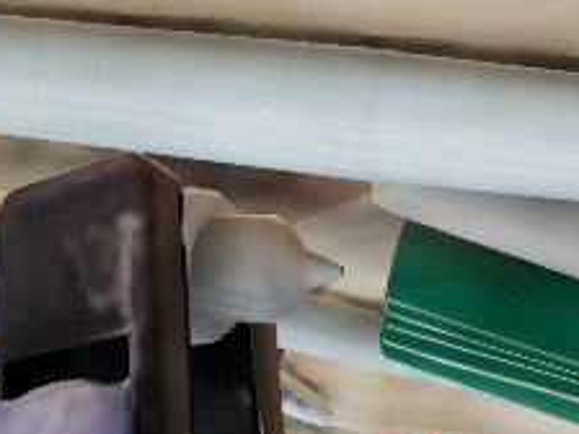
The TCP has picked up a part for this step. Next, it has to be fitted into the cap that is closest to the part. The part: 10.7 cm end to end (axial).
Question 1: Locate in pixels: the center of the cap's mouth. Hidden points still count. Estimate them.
(399, 282)

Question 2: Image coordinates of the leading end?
(342, 270)

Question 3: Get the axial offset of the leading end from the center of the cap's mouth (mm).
6.0 mm

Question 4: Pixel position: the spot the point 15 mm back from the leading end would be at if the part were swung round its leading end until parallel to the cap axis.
(208, 242)

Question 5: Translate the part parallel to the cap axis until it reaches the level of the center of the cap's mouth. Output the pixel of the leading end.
(399, 283)

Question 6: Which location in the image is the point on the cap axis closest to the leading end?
(342, 270)

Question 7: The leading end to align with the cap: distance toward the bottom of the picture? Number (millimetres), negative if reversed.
-0.1

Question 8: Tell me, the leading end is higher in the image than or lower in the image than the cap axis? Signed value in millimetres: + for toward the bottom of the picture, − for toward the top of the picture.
+0.1

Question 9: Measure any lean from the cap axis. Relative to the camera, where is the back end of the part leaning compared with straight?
Away from the camera

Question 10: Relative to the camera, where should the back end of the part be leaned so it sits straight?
Toward the camera

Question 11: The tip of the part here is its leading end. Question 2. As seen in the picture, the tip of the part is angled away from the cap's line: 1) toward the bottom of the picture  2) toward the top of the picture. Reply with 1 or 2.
2

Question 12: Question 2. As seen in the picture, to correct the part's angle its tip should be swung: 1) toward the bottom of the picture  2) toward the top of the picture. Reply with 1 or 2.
1
